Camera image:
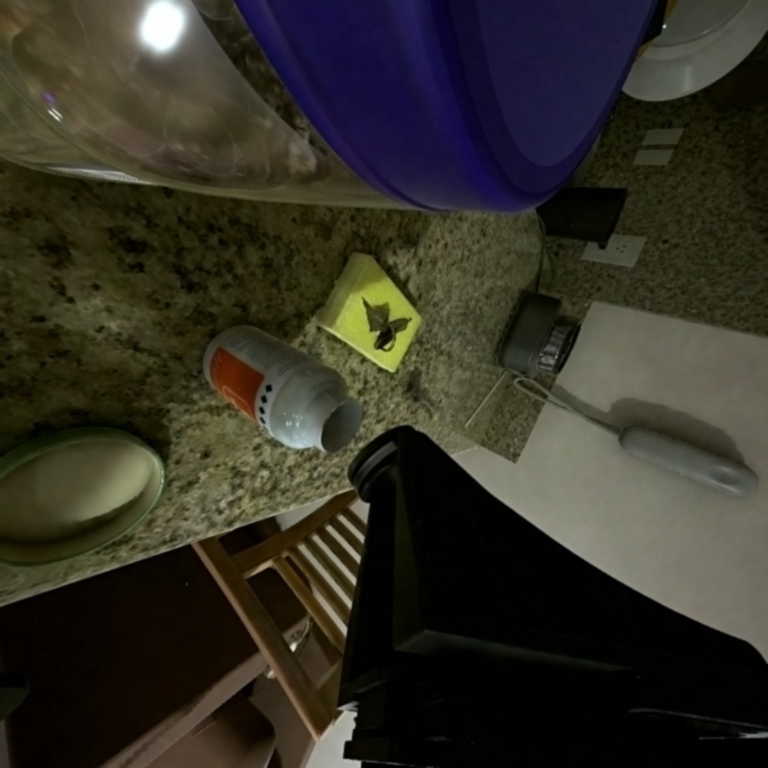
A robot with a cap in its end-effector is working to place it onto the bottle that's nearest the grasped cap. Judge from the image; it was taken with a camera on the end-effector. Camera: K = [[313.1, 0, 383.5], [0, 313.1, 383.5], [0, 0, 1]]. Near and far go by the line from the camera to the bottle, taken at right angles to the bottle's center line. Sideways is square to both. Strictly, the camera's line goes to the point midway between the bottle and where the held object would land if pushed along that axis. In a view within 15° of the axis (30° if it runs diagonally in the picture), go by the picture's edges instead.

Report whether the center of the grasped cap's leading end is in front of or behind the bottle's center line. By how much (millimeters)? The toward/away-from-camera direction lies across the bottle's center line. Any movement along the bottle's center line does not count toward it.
behind, 5.5 mm

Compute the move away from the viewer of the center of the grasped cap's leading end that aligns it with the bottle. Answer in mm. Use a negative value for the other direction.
-5.5

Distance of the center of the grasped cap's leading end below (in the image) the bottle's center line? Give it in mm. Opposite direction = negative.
0.5
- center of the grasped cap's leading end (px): [382, 453]
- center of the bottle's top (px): [343, 426]
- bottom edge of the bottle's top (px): [325, 453]
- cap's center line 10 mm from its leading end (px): [394, 469]
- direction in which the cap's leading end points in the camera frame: [-0.56, -0.64, 0.52]
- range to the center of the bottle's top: 16.5 cm
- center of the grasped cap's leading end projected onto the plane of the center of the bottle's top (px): [347, 430]
